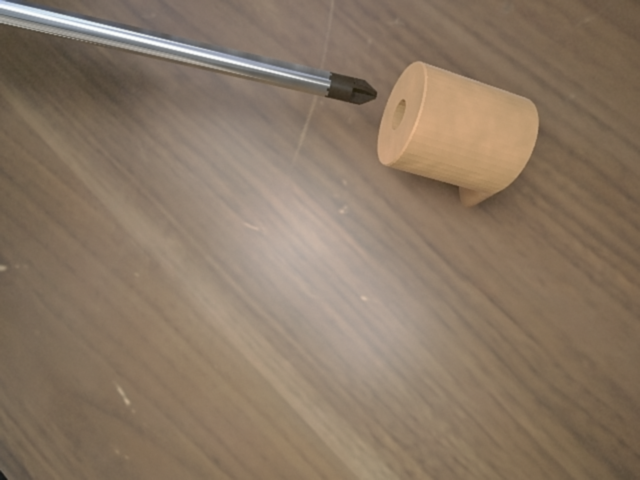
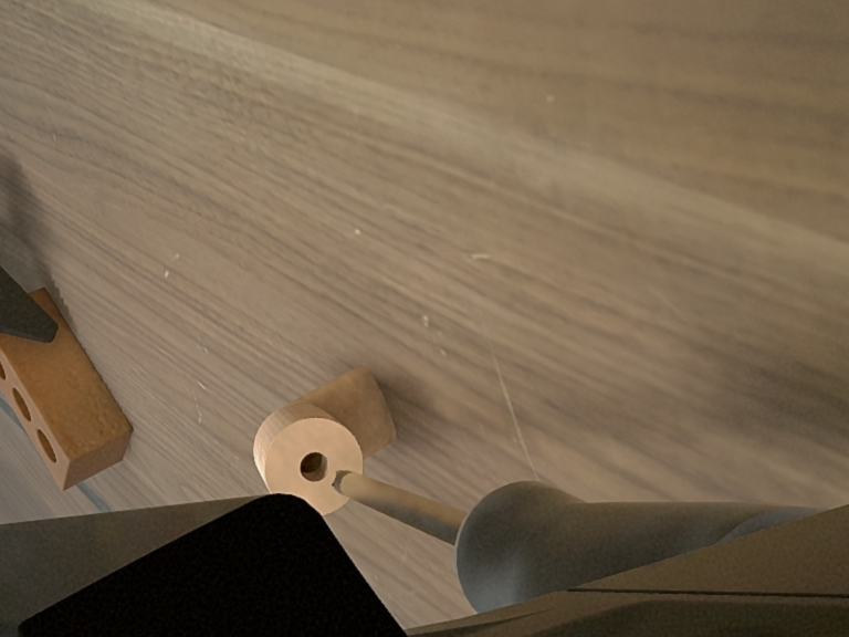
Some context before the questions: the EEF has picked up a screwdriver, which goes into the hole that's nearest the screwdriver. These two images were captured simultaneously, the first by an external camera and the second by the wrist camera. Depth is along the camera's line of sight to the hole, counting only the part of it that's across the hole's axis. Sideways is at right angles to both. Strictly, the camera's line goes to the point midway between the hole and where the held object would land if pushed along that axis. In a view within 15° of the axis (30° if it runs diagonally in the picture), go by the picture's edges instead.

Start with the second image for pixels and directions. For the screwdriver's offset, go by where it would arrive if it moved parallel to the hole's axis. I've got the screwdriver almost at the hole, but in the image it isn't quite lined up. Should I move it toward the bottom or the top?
top

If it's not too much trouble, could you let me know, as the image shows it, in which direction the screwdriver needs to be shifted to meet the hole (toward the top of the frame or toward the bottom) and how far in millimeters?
Toward the top of the frame, 2.7 mm

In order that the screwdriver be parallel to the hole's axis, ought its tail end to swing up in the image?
no

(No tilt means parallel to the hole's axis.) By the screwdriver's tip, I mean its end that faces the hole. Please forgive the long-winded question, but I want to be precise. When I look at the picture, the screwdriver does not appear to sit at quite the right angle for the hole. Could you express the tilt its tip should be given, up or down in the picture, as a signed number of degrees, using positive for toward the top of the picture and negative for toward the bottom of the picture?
+4°
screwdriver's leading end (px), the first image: (376, 95)
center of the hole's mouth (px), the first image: (398, 114)
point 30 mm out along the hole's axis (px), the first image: (290, 81)
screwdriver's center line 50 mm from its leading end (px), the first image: (192, 53)
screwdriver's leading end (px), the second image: (338, 479)
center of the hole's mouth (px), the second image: (314, 467)
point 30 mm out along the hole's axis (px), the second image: (333, 488)
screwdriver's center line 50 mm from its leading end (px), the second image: (398, 503)
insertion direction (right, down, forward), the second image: [-0.26, -0.02, 0.96]
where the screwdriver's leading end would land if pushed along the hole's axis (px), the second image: (335, 475)
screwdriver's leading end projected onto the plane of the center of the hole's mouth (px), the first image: (396, 102)

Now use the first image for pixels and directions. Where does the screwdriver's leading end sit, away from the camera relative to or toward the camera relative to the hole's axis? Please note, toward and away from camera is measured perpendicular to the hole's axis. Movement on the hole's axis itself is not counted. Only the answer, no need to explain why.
away

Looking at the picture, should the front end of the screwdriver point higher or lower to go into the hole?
lower

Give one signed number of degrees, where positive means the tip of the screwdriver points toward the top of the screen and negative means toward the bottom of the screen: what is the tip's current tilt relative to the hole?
4
